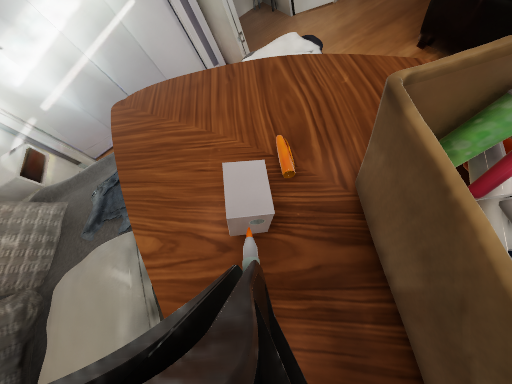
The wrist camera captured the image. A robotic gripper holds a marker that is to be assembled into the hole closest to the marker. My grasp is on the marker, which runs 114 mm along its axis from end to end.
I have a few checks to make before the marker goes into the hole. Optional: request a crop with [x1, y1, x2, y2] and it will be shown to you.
[210, 190, 310, 290]
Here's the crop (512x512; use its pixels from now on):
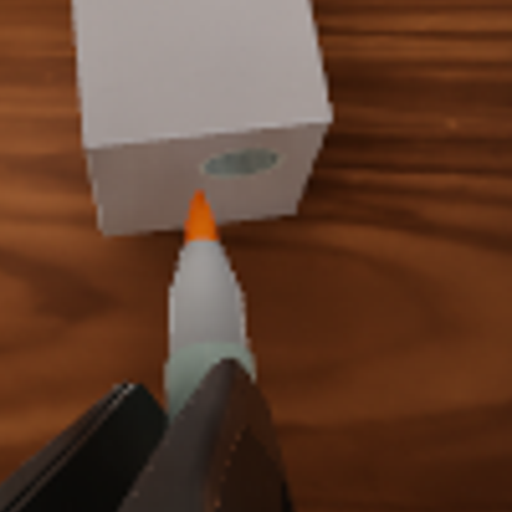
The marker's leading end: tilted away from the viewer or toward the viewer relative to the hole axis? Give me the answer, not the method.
Away
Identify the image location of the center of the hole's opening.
[241, 163]
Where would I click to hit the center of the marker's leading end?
[198, 189]
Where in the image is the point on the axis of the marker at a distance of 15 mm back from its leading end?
[203, 285]
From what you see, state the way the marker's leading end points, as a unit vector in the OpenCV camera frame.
[-0.07, -0.77, 0.64]
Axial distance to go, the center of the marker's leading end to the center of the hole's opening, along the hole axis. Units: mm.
4.6 mm
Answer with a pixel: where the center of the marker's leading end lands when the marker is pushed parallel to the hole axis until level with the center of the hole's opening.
[194, 160]
